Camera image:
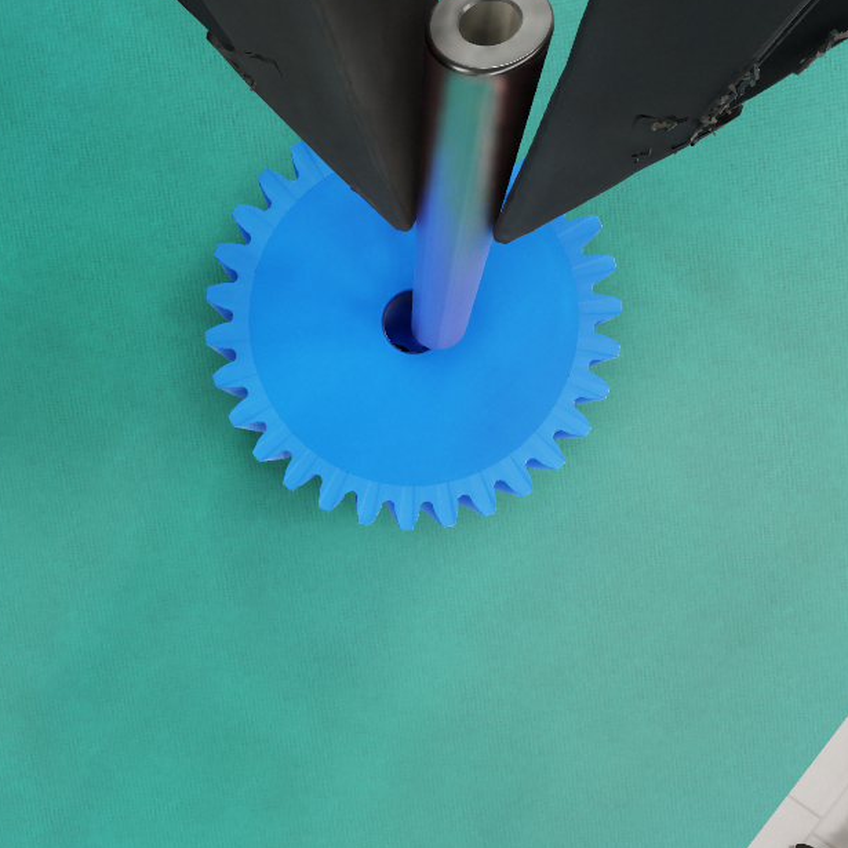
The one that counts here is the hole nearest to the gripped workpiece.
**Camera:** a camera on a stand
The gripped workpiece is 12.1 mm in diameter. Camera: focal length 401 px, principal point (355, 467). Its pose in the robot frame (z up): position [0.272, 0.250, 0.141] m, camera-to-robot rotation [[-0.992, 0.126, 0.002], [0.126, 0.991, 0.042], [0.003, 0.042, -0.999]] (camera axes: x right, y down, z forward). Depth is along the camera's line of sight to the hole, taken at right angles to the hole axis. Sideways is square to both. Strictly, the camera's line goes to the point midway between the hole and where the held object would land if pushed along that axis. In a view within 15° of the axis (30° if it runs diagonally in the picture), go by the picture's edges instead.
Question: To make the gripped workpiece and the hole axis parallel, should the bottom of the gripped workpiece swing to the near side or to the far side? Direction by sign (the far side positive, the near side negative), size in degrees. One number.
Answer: +9.0
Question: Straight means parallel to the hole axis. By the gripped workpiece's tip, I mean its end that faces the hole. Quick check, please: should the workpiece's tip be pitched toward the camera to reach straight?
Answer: No
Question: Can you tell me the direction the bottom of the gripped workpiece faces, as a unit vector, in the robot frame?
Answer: [-0.08, 0.25, -0.96]
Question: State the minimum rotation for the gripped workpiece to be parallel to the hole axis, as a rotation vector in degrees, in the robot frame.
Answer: [-15, -5, 0]
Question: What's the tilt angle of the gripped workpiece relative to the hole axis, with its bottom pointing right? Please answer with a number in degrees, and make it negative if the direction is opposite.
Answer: +12.5
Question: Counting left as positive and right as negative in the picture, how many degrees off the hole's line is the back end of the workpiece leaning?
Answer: 12.5°
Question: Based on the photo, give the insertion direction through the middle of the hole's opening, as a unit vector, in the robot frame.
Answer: [0.00, 0.00, -1.00]
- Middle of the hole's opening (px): (413, 321)
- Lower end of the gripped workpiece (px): (438, 325)
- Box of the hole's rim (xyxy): [384, 291, 444, 351]
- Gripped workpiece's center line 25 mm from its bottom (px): (452, 242)
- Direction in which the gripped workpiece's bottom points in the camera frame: [0.11, 0.20, 0.97]
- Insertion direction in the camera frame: [0.00, -0.04, 1.00]
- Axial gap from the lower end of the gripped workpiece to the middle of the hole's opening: 3 mm
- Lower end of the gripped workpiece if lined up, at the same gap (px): (415, 317)
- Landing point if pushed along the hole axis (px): (435, 329)
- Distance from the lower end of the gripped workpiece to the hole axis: 5 mm
